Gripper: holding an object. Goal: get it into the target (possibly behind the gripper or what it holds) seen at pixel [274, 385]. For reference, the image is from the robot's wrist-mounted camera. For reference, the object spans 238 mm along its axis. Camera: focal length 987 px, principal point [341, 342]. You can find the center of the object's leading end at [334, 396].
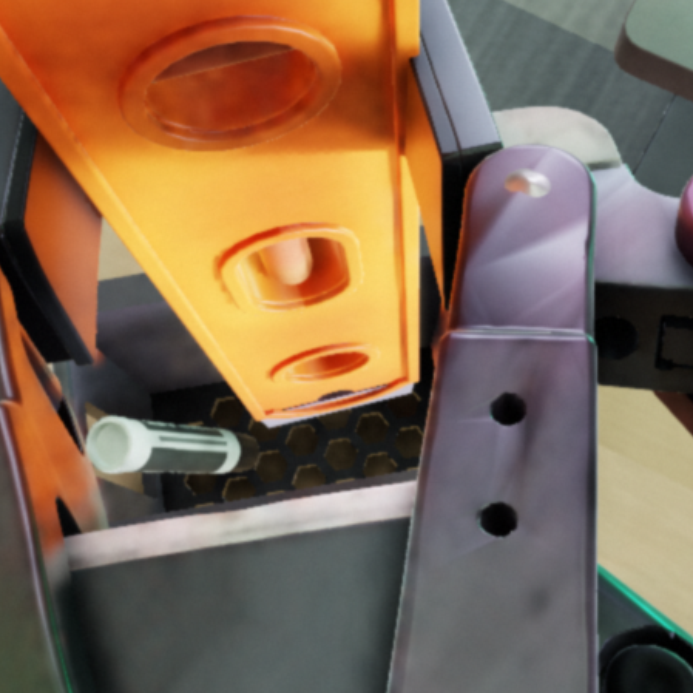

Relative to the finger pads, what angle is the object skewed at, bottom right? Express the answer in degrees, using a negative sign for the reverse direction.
0
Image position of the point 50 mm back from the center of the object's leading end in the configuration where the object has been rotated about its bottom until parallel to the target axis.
[327, 357]
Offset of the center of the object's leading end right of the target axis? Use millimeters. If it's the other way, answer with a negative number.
19.2
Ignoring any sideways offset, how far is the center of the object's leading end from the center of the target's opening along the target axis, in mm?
Can't tell exactly from nearly end-on: probably 0 to 31 mm. A look from the side would help.
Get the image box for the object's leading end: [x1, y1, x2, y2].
[258, 364, 410, 429]
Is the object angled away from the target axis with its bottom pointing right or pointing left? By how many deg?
Right, 1 degree
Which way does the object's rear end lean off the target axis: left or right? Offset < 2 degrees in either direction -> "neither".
neither
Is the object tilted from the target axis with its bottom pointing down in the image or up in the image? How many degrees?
Down, 1 degree
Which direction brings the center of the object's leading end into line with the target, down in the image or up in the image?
Up
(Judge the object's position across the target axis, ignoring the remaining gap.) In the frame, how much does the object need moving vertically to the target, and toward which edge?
7.3 mm, toward the top edge
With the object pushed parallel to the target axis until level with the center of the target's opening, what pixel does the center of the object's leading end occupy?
[337, 408]
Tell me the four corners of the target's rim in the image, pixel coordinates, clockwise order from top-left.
[60, 318], [455, 250], [497, 455], [82, 527]
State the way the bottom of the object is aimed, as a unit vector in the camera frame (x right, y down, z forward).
[0.04, 0.26, 0.97]
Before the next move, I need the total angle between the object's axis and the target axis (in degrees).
2 degrees
